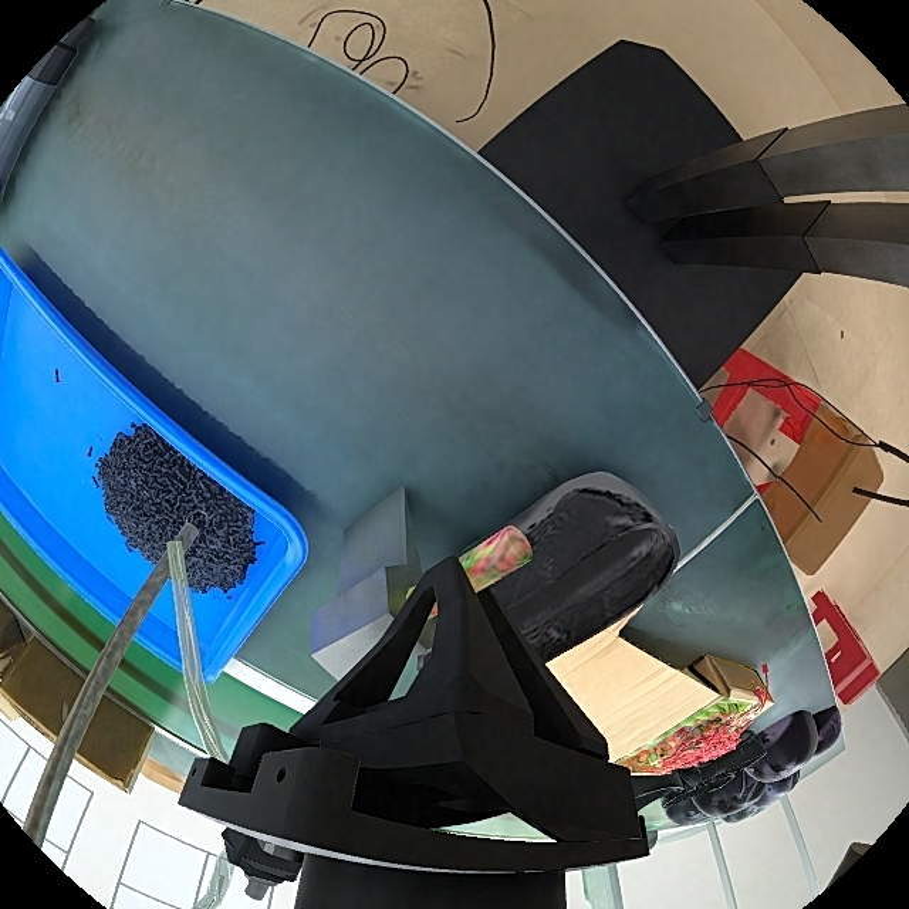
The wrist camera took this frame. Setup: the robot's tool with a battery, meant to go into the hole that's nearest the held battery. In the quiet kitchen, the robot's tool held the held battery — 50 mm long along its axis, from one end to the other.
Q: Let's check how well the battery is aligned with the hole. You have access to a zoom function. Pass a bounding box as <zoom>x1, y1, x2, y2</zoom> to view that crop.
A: <zoom>340, 490, 540, 690</zoom>
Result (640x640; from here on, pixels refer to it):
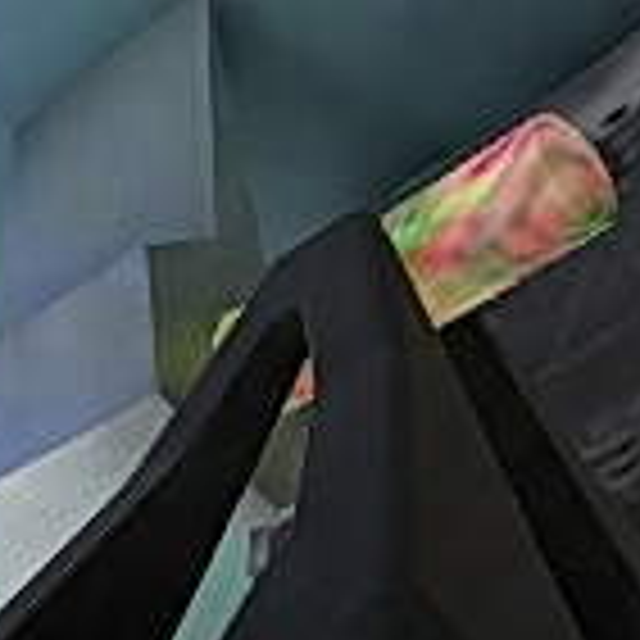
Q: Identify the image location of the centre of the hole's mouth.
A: (257, 364)
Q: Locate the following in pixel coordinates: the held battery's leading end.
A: (250, 367)
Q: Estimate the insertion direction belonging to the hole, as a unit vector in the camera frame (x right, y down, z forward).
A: [-0.76, 0.59, 0.28]
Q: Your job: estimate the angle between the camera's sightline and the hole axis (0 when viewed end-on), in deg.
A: 57°
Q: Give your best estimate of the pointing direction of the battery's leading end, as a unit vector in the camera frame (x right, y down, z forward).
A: [-0.73, 0.59, 0.35]
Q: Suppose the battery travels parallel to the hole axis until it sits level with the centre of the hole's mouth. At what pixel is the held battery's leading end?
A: (240, 373)
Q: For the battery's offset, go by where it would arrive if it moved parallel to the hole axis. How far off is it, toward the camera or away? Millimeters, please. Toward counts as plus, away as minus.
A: +4.4 mm
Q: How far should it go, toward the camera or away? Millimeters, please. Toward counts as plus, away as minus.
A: -4.4 mm
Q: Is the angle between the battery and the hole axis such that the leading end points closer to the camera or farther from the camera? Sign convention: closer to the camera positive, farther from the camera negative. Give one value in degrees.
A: -4
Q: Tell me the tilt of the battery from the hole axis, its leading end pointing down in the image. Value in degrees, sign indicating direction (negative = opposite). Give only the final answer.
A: 0
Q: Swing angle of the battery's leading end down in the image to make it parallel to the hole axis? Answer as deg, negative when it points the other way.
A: 0
